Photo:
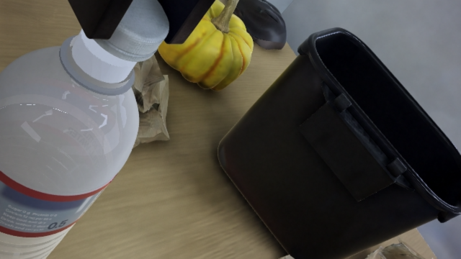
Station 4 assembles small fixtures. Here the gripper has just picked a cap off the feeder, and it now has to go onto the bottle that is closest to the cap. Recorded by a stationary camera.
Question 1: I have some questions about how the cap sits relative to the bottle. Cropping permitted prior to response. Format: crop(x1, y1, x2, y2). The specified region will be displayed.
crop(40, 0, 170, 130)
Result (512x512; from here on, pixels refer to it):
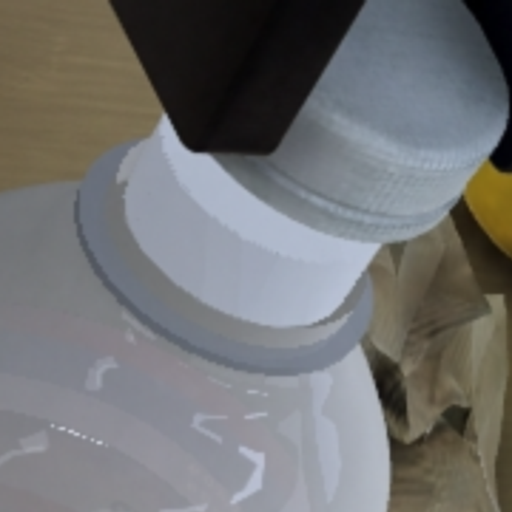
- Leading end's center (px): [318, 115]
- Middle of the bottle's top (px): [280, 172]
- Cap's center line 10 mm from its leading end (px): [372, 43]
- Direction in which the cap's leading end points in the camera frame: [-0.63, 0.48, 0.61]
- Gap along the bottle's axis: 7.5 mm
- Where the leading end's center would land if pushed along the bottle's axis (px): [283, 172]
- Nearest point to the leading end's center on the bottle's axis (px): [314, 115]
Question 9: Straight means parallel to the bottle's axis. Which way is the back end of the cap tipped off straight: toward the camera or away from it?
The back end is tipped toward the camera.
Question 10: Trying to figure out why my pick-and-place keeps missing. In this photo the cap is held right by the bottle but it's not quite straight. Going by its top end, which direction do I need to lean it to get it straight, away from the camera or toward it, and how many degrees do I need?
Away from the camera, 4°
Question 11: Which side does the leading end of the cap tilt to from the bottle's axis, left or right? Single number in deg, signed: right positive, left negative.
-4
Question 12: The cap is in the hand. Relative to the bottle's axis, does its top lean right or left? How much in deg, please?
Right, 4°
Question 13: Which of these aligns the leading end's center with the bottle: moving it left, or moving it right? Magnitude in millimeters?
Left, 0.3 mm
